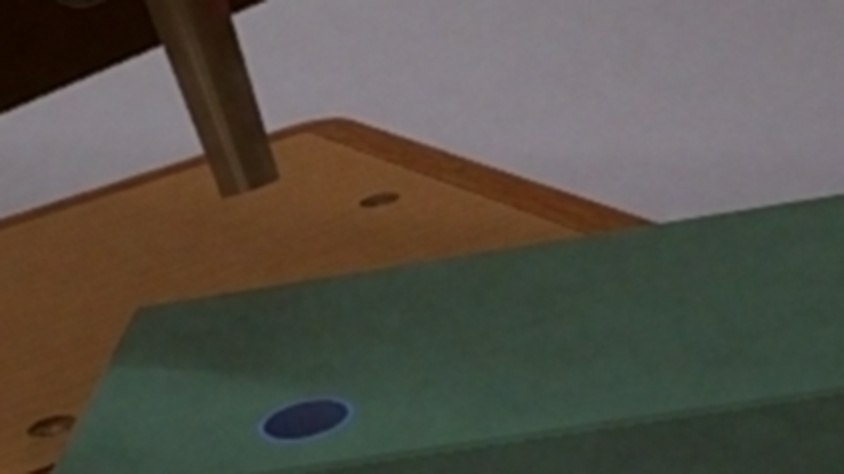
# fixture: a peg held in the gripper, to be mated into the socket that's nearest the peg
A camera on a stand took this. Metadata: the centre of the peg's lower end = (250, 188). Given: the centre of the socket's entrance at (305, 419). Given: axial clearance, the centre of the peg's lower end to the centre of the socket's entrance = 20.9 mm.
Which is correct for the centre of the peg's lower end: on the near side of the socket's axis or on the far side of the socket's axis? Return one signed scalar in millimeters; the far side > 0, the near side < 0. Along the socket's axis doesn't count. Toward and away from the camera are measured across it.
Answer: 0.3
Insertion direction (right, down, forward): [0.18, 0.88, 0.45]
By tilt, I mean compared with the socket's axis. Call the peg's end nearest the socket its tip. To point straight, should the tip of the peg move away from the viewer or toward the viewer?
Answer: away
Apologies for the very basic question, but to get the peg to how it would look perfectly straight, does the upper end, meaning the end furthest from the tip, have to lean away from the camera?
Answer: No
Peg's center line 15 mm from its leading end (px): (188, 4)
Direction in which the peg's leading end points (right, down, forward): [0.30, 0.91, 0.27]
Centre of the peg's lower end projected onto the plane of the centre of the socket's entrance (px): (305, 417)
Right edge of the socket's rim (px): (347, 409)
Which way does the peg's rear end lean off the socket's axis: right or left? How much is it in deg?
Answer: Left, 5.7°
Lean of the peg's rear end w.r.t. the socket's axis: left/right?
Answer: Left
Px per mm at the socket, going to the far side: 4.7
